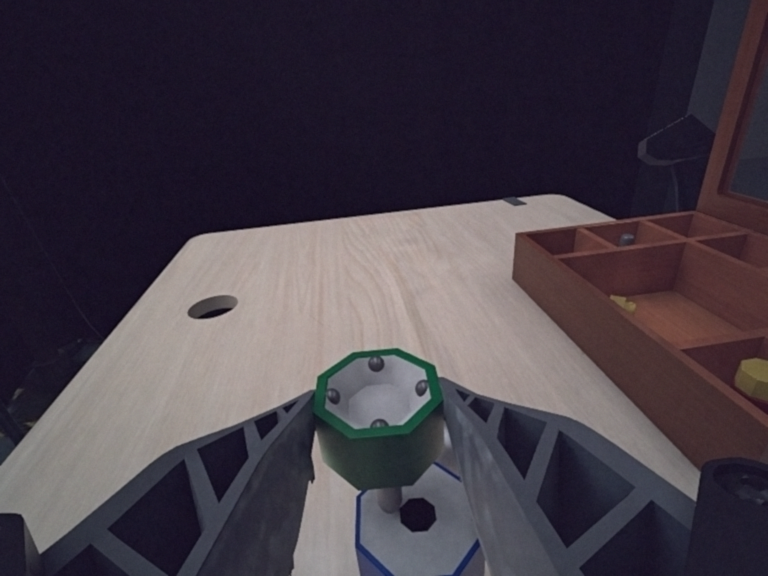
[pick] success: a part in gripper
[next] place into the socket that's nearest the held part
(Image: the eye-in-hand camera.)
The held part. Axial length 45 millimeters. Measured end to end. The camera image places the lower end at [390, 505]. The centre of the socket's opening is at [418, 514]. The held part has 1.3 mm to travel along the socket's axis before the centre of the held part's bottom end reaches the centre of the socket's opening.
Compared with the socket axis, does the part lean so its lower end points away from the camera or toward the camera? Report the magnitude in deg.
Away, 0.7°
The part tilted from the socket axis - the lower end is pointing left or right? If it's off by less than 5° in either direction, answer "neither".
neither
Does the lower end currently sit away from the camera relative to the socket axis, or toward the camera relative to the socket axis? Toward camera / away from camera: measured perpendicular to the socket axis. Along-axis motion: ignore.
Away
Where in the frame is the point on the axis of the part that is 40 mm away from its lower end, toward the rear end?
[378, 402]
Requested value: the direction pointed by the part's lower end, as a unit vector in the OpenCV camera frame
[0.08, 0.88, 0.47]
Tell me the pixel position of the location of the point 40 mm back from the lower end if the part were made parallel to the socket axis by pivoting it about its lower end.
[379, 400]
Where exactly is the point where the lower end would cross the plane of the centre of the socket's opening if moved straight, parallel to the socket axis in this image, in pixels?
[390, 508]
